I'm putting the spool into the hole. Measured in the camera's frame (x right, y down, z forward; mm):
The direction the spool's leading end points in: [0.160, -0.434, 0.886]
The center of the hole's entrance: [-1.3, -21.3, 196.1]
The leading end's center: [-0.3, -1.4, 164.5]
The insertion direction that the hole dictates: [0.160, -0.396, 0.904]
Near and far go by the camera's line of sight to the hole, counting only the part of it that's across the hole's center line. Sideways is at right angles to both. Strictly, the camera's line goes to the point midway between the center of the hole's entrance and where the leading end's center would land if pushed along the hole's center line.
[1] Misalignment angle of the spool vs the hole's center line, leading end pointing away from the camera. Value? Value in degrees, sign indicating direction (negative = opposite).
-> -2

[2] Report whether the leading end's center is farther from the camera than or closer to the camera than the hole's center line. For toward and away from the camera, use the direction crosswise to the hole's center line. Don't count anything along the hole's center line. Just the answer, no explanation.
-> farther

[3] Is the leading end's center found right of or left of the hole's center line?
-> right
